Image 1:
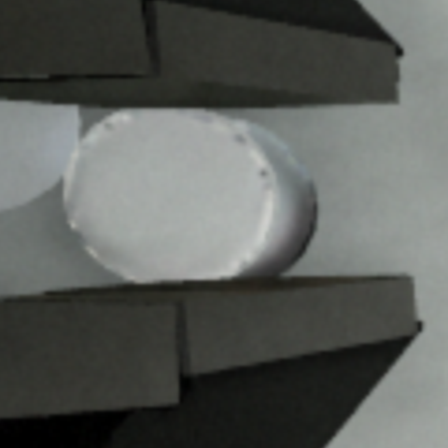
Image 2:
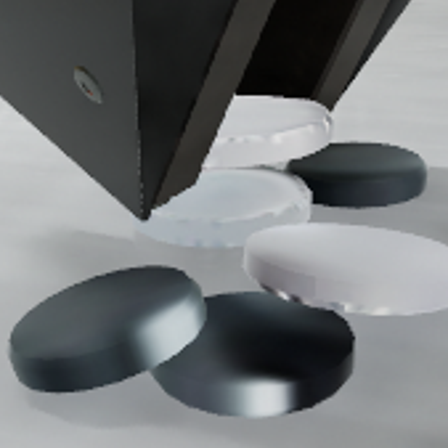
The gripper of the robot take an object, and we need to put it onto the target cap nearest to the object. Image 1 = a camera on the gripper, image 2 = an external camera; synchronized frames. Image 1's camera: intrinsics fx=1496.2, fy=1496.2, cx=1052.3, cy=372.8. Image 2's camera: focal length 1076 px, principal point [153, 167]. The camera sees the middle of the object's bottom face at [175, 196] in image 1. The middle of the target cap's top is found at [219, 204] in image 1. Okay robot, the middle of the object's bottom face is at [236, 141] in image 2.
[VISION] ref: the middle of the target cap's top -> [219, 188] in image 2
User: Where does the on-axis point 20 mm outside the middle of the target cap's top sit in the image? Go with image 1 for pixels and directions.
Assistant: [196, 211]

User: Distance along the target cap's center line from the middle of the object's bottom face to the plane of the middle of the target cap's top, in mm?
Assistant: 6.1 mm

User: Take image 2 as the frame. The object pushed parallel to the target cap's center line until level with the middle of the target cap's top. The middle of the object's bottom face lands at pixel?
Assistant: [238, 197]

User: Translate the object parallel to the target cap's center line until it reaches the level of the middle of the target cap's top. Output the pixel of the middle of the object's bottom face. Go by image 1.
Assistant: [183, 195]

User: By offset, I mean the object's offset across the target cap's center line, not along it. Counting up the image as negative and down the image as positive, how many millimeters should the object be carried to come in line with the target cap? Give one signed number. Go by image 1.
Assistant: +1.1 mm

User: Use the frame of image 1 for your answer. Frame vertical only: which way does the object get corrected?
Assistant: Toward the bottom

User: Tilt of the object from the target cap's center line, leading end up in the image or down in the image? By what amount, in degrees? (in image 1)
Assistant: 0°

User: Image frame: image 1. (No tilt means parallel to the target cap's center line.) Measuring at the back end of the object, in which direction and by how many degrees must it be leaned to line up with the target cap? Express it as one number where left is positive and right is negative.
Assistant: +3°

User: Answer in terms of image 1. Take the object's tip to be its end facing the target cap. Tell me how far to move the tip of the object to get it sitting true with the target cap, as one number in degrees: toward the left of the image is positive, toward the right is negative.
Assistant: -3°

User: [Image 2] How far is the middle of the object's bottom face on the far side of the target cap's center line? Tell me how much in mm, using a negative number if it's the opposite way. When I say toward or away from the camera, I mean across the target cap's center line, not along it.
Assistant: -3.0
